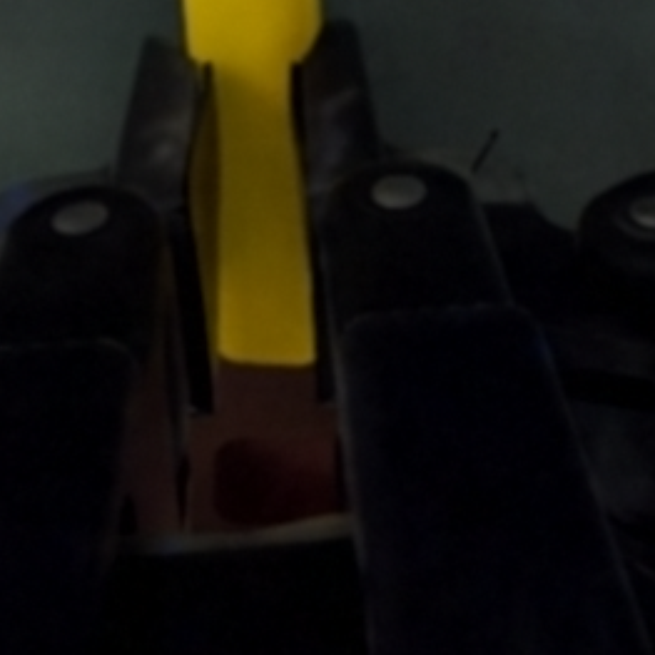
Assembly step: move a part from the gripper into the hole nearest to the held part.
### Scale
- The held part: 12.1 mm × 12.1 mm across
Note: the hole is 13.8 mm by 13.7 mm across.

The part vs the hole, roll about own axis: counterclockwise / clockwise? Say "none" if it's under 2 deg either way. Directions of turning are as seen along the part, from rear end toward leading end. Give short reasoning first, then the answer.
Across its leading end, its midline runs from (226, 337) to (328, 342)
Matched to the hole, that would run from (224, 345) to (329, 335)
So it's rolled about 14° clockwise
Answer: Clockwise
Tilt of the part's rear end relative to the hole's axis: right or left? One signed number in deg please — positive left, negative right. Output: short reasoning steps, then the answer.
Leading end at (277, 340)
30 mm back along its center line: (259, 84)
If it were straight, that would be at (289, 80)
The difference has a component of 29.5 px left
At about 9.78 px/mm, that's 29.5 / 9.78 = 3.0 mm
Its rear end leans asin(3.0 / 30) = 6° that way, so its leading end points right
Answer: 6
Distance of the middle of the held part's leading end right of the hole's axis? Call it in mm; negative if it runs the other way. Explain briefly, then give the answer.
Leading end at (277, 340), hole at (278, 479)
Gap along the axis ≈ 13.1 mm
Pushed straight in, it lands at (272, 446)
Its miss has a component of 7.9 px left
Scale that way ≈ 9.28 px/mm
Offset = 7.9 / 9.28 = 0.9 mm
Answer: -0.9
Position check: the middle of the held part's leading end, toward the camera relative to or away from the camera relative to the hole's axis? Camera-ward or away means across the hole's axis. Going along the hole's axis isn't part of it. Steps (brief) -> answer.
Leading end at (277, 340), hole at (278, 479)
Gap along the axis ≈ 13.1 mm
Pushed straight in, it lands at (272, 446)
Its miss has a component of 32.2 px away from the camera
Scale that way ≈ 6.09 px/mm
Offset = 32.2 / 6.09 = 5.3 mm
Answer: Away
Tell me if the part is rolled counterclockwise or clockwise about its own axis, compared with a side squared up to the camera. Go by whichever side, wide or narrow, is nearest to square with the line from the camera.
Clockwise
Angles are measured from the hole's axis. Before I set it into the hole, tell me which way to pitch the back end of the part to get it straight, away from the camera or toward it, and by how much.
Away from the camera by 2°
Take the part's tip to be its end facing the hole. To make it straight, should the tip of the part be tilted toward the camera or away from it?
The tip should be tilted 2° toward the camera.
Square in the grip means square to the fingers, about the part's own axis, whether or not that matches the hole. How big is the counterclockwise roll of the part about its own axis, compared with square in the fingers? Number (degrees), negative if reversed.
-13
